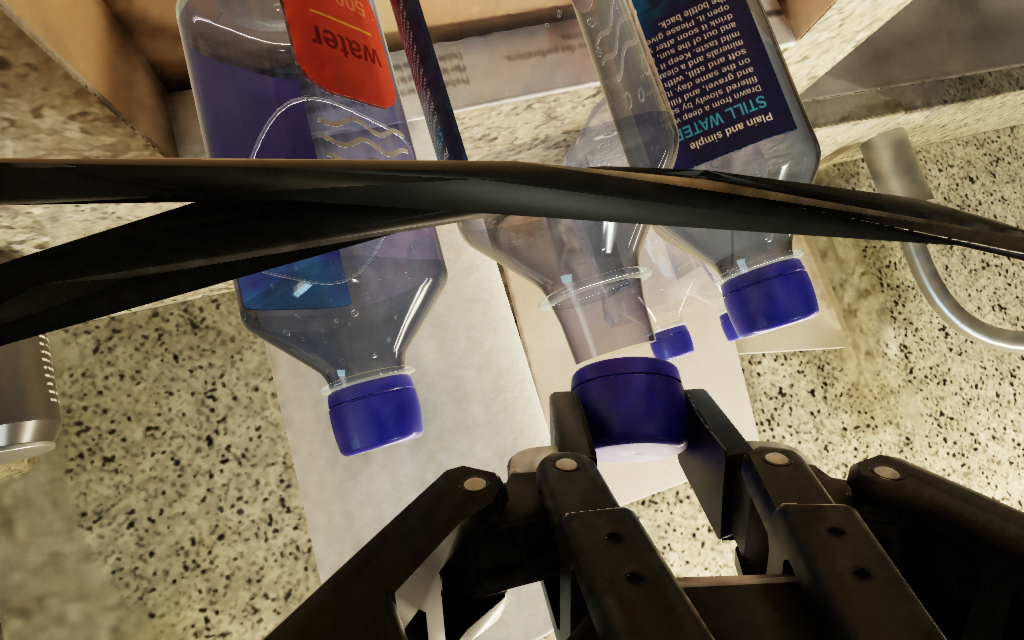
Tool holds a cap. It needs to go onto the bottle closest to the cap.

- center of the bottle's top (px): (615, 353)
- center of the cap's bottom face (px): (624, 374)
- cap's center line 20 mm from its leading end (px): (631, 446)
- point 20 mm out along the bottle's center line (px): (638, 423)
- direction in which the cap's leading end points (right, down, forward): [-0.02, -0.92, 0.40]
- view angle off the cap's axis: 72°
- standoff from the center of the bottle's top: 6.1 mm
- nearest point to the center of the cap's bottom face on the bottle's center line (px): (622, 374)
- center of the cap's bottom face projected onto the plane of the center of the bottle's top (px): (617, 352)
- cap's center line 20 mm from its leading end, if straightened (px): (647, 445)
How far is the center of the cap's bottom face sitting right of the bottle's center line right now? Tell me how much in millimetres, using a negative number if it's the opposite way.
0.5
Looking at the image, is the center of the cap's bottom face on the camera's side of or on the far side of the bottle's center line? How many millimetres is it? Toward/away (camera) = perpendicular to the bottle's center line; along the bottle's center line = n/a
Can't tell exactly from this view: probably between 7.0 mm to the camera's side and 16.0 mm to the far side. I'd look again from closer, or from another side.
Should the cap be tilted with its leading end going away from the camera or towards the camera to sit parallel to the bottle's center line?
towards
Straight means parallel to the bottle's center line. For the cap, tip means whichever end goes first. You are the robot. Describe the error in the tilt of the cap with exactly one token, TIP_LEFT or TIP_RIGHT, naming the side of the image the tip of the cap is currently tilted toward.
TIP_RIGHT
